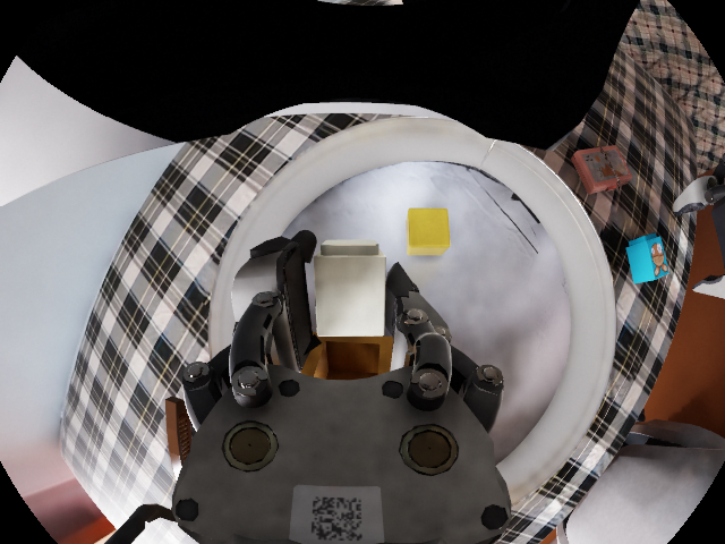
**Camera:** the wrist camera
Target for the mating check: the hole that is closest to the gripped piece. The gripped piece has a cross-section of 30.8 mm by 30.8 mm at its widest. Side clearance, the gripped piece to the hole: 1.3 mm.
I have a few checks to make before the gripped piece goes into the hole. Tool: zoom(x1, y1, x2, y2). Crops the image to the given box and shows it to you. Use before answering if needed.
zoom(260, 210, 490, 440)
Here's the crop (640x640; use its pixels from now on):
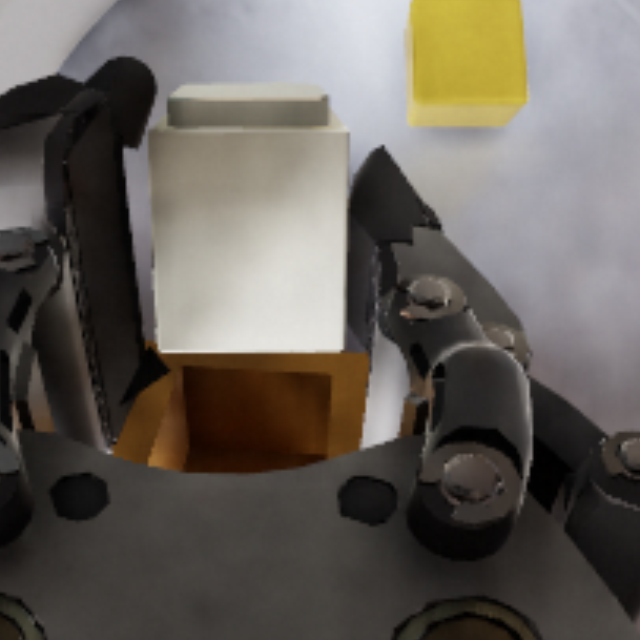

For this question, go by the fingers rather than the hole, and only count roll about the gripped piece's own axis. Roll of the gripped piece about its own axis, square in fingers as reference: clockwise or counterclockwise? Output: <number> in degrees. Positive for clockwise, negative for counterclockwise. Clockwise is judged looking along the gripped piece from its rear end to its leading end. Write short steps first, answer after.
Across its leading end, its midline runs from [167, 317] to [336, 316]
Square in the fingers, that would run from [167, 317] to [336, 316]
So it's rolled about 0°
=> 0

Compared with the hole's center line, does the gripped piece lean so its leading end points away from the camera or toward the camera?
Toward

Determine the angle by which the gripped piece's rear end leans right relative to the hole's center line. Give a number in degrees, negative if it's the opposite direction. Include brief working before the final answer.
Leading end at [251, 317]
30 mm back along its center line: [249, 154]
If it were straight, that would be at [246, 165]
The difference has a component of 4.0 px right
At about 5.96 px/mm, that's 4.0 / 5.96 = 0.7 mm
Its rear end leans asin(0.7 / 30) = 1° that way, so its leading end points left
=> 1

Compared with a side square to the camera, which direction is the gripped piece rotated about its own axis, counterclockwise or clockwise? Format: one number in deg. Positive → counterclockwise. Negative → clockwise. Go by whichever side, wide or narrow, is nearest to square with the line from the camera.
-1

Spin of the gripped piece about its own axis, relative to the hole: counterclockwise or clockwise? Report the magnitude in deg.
7° counterclockwise

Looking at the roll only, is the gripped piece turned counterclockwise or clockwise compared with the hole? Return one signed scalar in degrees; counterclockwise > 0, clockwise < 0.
7
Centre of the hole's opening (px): [245, 420]
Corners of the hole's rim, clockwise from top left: [180, 365], [332, 373], [324, 485], [145, 471]
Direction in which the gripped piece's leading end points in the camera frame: [0.00, 0.98, 0.20]
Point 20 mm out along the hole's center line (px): [241, 341]
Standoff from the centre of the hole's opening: 25.5 mm
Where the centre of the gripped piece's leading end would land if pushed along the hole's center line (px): [255, 422]
